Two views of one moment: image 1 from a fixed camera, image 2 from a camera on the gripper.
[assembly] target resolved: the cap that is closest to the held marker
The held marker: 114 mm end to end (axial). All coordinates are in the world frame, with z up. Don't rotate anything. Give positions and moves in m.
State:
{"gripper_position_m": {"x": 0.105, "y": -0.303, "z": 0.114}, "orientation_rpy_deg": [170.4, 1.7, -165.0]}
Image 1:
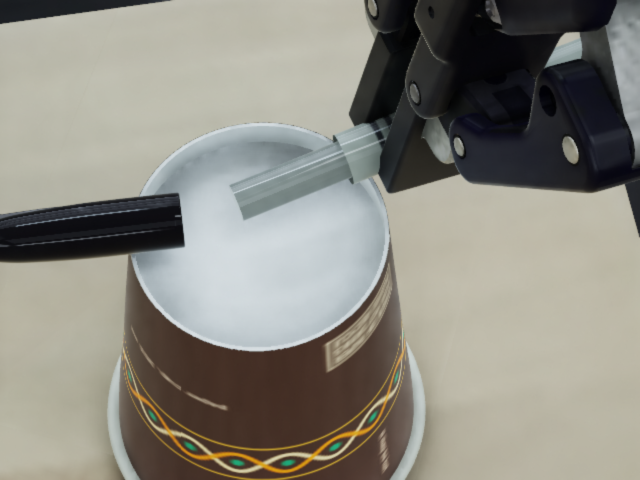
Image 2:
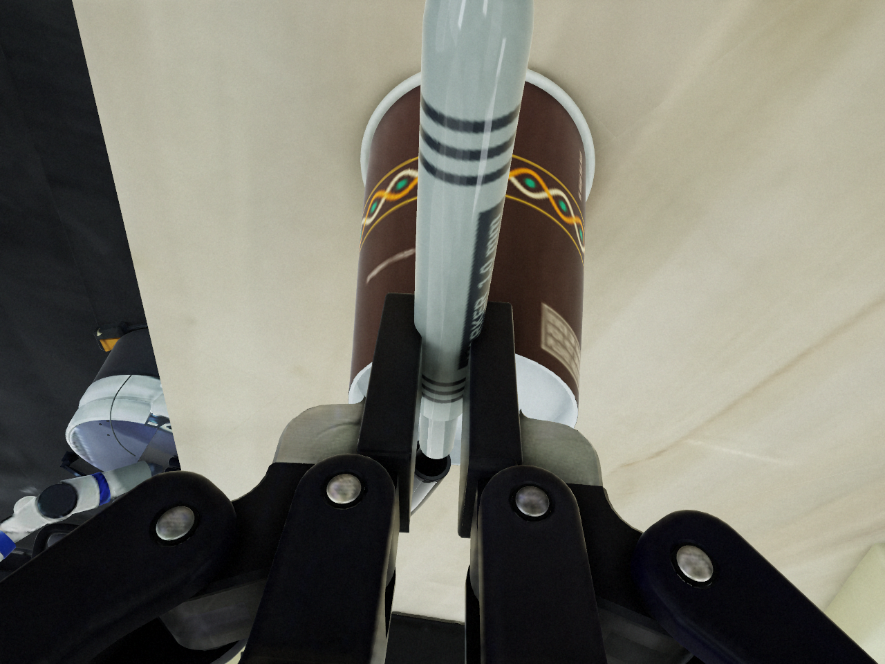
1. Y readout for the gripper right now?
-0.303

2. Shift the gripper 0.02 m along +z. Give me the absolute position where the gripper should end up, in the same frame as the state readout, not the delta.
{"x": 0.105, "y": -0.303, "z": 0.134}
